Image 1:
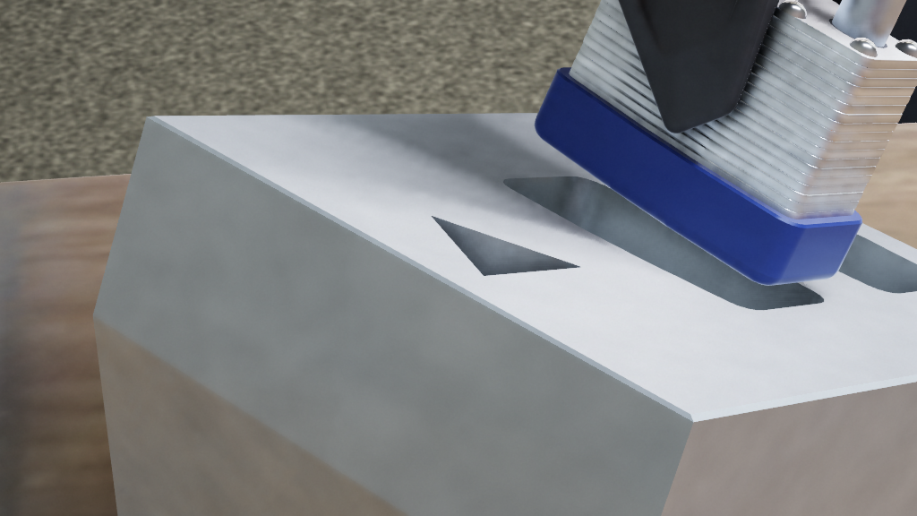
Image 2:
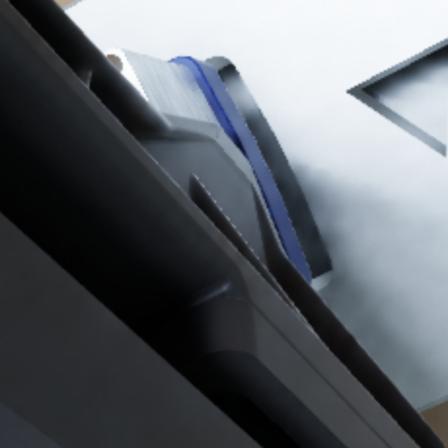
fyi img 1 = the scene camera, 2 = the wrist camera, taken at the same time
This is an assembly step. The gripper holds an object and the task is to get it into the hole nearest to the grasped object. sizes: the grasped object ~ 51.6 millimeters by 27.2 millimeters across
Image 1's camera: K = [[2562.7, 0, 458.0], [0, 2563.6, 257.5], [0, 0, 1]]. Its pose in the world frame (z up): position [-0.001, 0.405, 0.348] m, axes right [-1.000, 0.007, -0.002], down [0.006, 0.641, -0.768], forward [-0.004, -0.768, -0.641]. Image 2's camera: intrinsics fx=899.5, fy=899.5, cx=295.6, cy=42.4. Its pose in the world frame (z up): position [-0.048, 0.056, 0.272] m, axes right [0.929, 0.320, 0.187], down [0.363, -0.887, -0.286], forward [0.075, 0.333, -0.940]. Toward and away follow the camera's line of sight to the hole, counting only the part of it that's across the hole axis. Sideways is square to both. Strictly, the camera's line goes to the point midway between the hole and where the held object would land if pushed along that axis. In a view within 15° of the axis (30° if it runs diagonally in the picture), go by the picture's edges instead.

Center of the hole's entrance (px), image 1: (661, 239)
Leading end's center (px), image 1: (679, 206)
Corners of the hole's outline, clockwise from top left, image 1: (488, 179), (588, 175), (837, 301), (744, 312)
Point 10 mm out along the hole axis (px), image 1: (680, 182)
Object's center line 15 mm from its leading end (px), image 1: (717, 124)
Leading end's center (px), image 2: (212, 195)
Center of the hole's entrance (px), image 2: (228, 189)
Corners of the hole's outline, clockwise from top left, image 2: (119, 106), (231, 45), (345, 277), (226, 333)
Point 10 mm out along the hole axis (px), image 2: (213, 195)
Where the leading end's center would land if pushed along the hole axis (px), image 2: (221, 191)
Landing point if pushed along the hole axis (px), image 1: (668, 239)
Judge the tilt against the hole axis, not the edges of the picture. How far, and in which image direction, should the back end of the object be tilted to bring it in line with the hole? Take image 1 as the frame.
6° to the left
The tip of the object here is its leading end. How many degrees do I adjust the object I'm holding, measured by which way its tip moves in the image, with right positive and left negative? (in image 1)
6°
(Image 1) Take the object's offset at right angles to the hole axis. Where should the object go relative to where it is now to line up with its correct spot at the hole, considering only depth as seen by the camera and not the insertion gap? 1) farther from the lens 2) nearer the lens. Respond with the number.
2
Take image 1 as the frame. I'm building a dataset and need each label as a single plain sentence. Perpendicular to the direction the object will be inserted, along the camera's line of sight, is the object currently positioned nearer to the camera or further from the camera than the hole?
It is positioned further from the camera.
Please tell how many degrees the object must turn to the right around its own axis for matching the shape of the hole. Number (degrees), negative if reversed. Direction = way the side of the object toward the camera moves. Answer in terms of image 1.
-1
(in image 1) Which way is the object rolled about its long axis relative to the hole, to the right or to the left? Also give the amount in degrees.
Right, 1°
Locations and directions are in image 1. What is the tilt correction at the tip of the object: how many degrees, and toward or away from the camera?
3° toward the camera
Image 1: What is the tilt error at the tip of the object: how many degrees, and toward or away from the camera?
3° away from the camera
